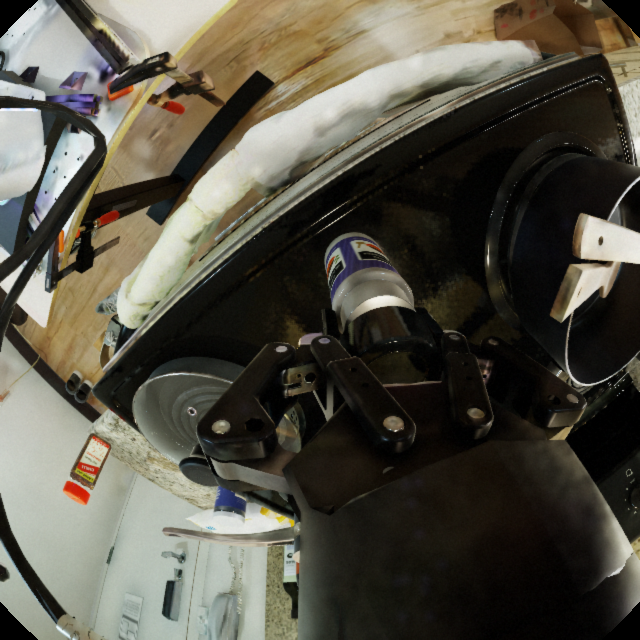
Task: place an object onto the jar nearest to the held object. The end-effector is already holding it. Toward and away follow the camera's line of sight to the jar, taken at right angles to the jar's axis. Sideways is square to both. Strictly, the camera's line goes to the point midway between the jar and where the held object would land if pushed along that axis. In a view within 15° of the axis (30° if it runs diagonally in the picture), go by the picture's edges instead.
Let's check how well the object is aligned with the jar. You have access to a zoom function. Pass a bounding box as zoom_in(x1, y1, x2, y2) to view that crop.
zoom_in(310, 250, 460, 400)
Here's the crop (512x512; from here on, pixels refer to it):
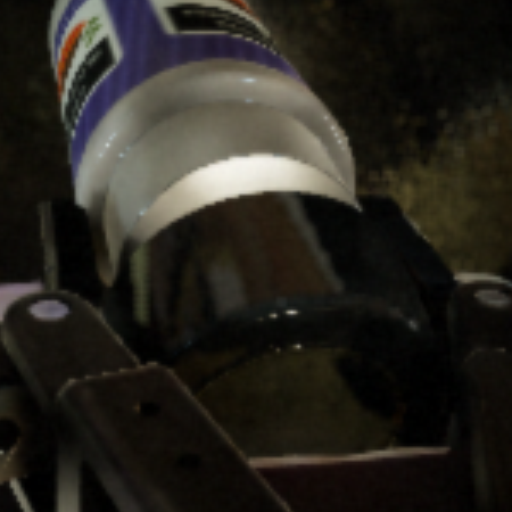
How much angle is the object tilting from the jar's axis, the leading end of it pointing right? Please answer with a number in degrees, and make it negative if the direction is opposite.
3
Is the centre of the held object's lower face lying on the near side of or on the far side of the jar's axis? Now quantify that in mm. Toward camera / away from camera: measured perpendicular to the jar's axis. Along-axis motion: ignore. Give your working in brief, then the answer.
Leading end at (256, 316), jar at (246, 271)
Gap along the axis ≈ 7.5 mm
Pushed straight on, it lands at (245, 287)
Its miss has a component of 15.0 px to the far side
Scale that way ≈ 5.44 px/mm
Offset = 15.0 / 5.44 = 2.8 mm
Answer: 2.8 mm to the far side
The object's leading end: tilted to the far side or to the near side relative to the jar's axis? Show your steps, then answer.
If it were straight, the object would be seen about 38° from end-on
It's seen about 45° from end-on
Its tail end leans 45 - 38 = 7° to the far side, so its leading end points to the near side
Answer: Near side
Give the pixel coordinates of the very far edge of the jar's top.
(281, 364)
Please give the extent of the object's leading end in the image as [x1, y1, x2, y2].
[101, 189, 404, 419]
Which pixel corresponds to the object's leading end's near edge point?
(209, 202)
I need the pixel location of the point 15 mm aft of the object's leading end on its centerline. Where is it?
(277, 393)
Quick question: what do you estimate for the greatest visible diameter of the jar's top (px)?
258
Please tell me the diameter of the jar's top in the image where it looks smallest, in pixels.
210
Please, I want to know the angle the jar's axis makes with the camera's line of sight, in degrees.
36
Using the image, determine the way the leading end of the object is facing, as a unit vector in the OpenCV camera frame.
[-0.03, -0.62, 0.78]
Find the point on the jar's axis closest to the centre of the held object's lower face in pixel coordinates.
(257, 299)
